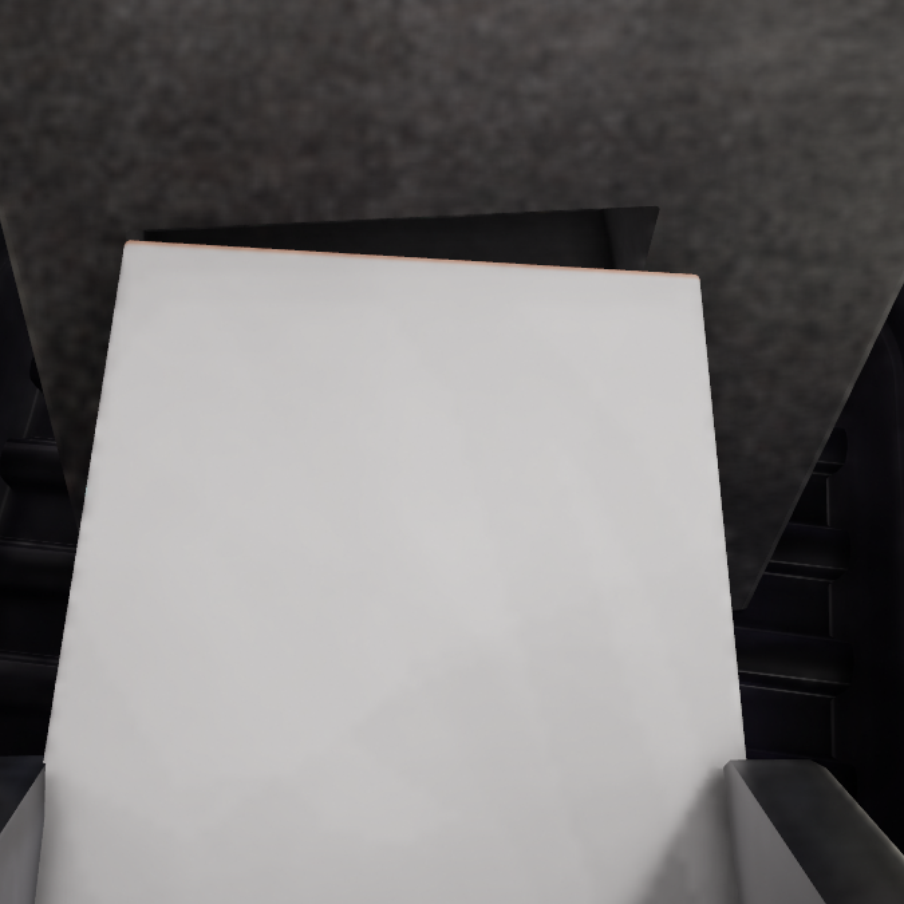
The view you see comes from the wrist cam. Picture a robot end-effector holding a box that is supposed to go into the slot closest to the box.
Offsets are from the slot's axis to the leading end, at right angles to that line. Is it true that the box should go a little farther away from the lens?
Yes

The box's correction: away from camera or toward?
Away from the camera.

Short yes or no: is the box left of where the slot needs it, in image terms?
No

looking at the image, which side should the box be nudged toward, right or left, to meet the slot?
left

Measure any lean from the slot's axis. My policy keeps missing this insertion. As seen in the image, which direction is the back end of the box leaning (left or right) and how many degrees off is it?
Left, 7 degrees

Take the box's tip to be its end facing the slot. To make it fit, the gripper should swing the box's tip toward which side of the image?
Left

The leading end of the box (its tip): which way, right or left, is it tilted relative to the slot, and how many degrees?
Right, 7°
